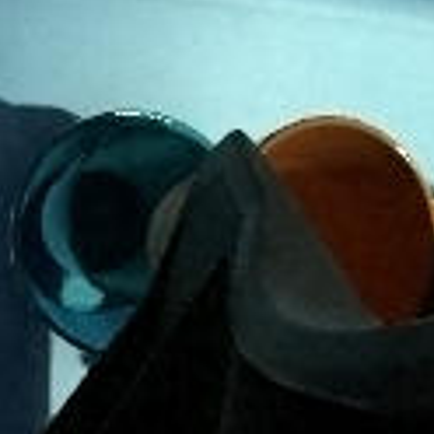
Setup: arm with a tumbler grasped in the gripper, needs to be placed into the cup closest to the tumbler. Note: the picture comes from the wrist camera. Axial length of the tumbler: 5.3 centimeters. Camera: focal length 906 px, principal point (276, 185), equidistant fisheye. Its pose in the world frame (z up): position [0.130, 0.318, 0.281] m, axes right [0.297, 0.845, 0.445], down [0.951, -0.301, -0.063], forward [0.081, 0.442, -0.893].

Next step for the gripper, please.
Move the tumbler 7.2 mm toward the top of the picture and 10.0 mm nearer to the camera. Then slide it straight in.
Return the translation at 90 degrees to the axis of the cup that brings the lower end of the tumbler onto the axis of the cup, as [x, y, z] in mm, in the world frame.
[-9.7, -7.6, 0.0]
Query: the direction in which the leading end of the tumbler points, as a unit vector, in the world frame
[0.01, -0.01, -1.00]
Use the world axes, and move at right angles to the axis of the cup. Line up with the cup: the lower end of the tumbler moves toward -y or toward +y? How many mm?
-y, 7.6 mm
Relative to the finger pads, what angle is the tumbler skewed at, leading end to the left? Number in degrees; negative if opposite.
2
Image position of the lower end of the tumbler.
(212, 245)
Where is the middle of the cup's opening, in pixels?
(156, 214)
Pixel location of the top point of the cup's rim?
(152, 127)
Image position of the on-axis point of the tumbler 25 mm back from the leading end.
(264, 243)
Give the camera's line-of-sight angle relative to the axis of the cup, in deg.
19 deg
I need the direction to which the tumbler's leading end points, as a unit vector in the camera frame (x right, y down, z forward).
[-0.45, 0.07, 0.89]
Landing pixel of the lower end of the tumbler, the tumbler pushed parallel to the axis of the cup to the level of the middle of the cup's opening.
(200, 245)
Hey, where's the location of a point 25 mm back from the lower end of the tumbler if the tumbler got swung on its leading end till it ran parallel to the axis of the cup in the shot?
(263, 245)
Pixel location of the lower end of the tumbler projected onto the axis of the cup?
(167, 213)
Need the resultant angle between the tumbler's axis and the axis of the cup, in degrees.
1 deg
